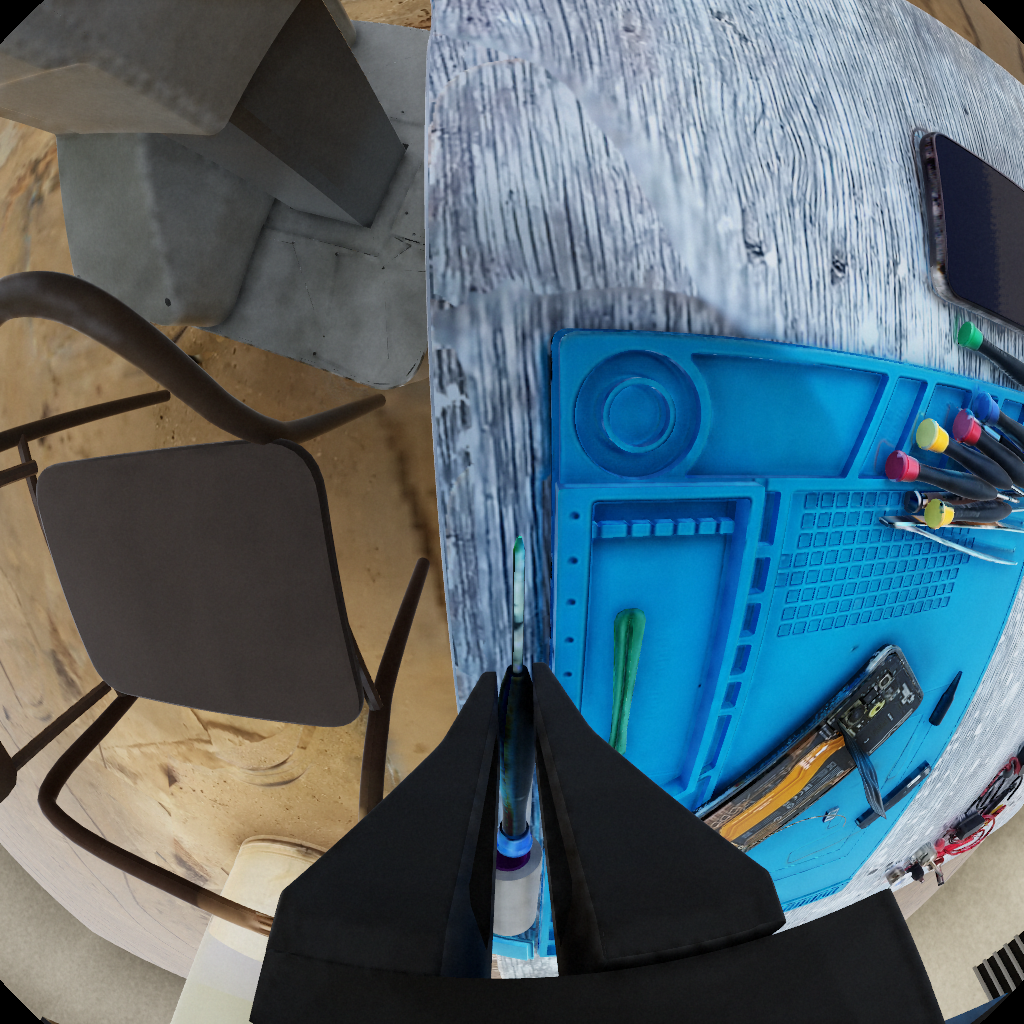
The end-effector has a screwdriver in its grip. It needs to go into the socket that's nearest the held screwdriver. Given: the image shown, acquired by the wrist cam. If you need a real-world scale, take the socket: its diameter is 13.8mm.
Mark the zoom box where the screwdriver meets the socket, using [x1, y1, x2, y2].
[440, 770, 600, 930]
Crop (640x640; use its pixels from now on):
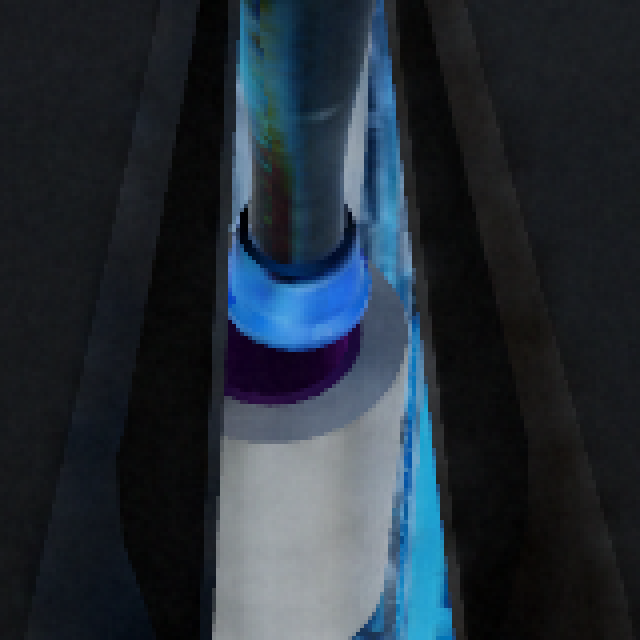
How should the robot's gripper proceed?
Swing the screwdriver's back end 5 deg away from the viewer, pivoting on its leading end. Move the screwdriver 2 mm to the left. Then guide it straight in.
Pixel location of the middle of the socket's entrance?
[270, 332]
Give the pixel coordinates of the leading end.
[295, 292]
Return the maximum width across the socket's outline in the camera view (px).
157 px
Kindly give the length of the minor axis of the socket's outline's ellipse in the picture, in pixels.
124 px
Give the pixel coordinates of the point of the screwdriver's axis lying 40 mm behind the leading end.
[300, 48]
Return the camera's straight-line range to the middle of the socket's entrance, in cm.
18.5 cm
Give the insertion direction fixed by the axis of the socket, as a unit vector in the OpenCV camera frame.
[0.00, 0.95, 0.32]
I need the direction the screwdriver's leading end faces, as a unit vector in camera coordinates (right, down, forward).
[-0.01, 0.92, 0.39]
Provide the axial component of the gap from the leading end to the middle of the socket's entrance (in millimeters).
8 mm
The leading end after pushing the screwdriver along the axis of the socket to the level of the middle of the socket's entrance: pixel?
[294, 333]
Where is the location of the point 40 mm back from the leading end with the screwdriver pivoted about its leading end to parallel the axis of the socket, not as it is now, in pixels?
[298, 15]
